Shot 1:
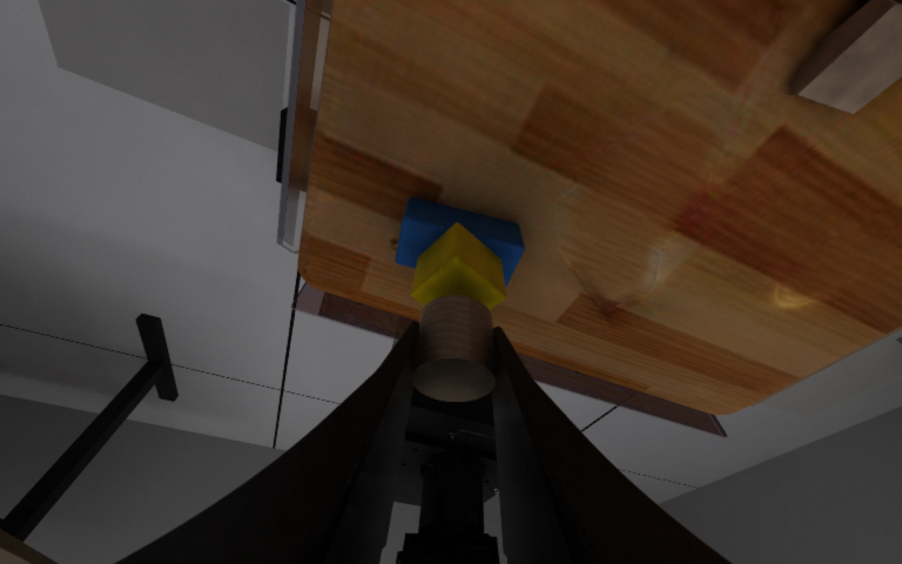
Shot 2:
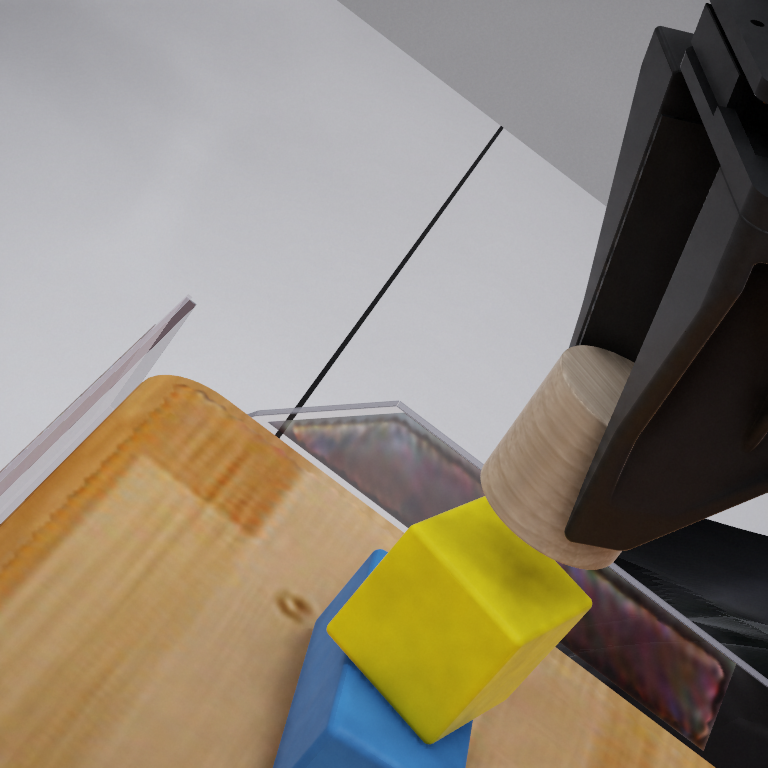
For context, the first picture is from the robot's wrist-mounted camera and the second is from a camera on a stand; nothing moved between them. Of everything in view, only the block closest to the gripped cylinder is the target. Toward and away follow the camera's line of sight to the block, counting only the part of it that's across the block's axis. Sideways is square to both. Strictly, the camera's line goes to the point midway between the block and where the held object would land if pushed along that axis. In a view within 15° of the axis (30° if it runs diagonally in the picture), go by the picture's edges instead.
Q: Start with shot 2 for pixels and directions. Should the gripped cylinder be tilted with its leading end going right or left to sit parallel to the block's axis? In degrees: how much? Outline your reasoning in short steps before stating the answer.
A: Leading end at (548, 512)
10 mm back along its center line: (577, 474)
If it were straight, that would be at (580, 476)
The difference has a component of 3.8 px left
At about 5.37 px/mm, that's 3.8 / 5.37 = 0.7 mm
Its back end leans asin(0.7 / 10) = 4° that way, so its leading end points right
So: Left, 4°

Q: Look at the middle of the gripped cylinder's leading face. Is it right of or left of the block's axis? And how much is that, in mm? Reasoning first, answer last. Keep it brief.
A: Leading end at (548, 512), block at (506, 563)
Gap along the axis ≈ 14.0 mm
Pushed straight on, it lands at (506, 560)
Its miss has a component of 2.0 px left
Scale that way ≈ 5.22 px/mm
Offset = 2.0 / 5.22 = 0.4 mm
So: Left, 0.4 mm
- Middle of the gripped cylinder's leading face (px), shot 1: (456, 319)
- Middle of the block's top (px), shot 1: (458, 297)
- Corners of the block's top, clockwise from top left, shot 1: (409, 296), (455, 257), (508, 299), (460, 331)
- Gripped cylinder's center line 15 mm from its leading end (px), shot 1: (454, 349)
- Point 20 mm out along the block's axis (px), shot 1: (457, 330)
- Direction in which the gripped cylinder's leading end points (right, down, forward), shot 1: [0.05, -0.69, 0.72]
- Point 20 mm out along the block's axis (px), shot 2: (568, 493)
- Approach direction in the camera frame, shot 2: [-0.55, 0.70, 0.45]
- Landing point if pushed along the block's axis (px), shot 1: (456, 297)
